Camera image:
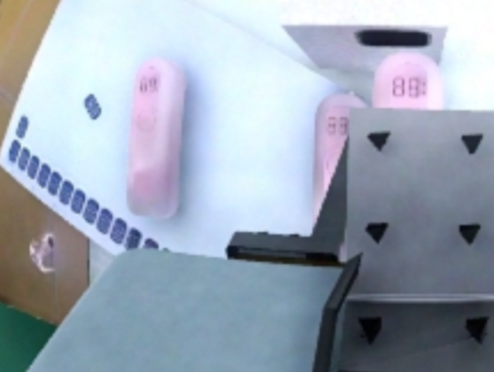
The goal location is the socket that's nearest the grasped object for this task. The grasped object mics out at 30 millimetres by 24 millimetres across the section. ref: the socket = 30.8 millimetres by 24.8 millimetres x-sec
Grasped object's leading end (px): (408, 57)
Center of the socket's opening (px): (393, 39)
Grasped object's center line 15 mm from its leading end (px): (407, 88)
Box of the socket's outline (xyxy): [358, 30, 427, 46]
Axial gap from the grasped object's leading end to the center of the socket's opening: 7.8 mm
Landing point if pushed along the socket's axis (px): (408, 40)
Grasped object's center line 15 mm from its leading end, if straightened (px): (407, 89)
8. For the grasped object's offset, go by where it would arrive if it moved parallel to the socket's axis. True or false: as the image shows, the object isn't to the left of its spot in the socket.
True
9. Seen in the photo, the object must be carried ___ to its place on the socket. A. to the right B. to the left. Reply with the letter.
B
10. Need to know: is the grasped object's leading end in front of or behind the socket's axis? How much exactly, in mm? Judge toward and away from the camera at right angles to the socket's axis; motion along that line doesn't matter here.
Can't tell exactly from this view: somewhere between 10.0 mm in front and 6.0 mm behind. I'd look again from closer, or from another side.
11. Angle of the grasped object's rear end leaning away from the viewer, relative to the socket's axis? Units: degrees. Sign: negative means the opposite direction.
-8
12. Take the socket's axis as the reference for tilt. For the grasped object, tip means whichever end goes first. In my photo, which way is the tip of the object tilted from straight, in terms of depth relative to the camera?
Away from the camera
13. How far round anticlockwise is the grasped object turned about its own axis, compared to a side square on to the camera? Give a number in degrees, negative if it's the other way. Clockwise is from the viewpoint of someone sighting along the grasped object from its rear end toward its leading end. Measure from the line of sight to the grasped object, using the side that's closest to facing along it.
-3
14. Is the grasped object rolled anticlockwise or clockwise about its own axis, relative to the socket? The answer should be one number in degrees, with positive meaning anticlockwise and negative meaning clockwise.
-5
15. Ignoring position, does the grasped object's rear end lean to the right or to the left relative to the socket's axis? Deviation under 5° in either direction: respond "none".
none
